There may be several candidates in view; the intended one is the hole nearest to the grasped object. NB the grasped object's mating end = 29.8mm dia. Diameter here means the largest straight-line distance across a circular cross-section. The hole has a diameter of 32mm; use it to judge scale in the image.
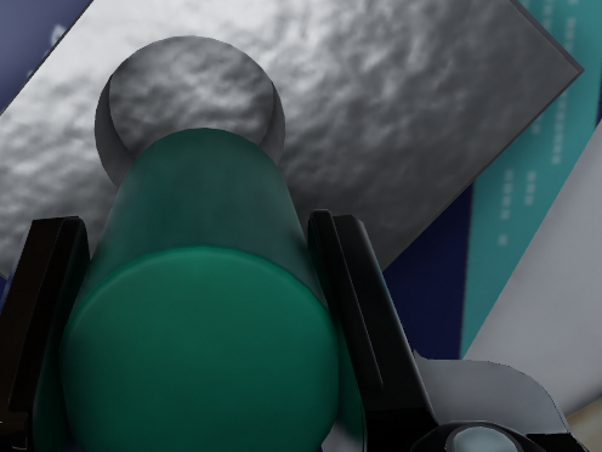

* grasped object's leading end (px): (204, 211)
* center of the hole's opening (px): (190, 132)
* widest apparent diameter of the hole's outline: 191 px
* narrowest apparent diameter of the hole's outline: 184 px
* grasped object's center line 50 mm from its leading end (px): (201, 341)
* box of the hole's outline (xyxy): [94, 36, 284, 221]
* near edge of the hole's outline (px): (190, 35)
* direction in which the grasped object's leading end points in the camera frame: [-0.04, -0.29, 0.96]
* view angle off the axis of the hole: 15 degrees
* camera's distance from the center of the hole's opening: 13.8 cm

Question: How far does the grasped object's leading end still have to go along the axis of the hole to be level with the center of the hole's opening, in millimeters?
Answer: Hard to tell when looking along the axis: about 0 to 4 mm. A side view would help.
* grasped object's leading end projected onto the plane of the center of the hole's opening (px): (204, 209)
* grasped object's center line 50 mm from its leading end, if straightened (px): (206, 361)

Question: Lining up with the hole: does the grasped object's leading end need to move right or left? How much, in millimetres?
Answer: left, 2.4 mm

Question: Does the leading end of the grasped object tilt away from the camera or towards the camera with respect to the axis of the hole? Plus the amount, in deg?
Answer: away, 3 degrees

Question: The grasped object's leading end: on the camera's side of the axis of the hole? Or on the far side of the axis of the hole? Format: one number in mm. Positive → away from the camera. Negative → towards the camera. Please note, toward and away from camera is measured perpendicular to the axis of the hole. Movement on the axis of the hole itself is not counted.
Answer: +13.7

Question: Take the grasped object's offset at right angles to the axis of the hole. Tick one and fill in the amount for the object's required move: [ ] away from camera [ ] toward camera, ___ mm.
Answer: Toward camera, 13.7 mm

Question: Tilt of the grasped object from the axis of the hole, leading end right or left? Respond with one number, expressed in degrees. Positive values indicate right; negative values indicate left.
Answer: +1

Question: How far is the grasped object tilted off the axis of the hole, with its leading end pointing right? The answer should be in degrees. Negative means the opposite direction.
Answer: +1
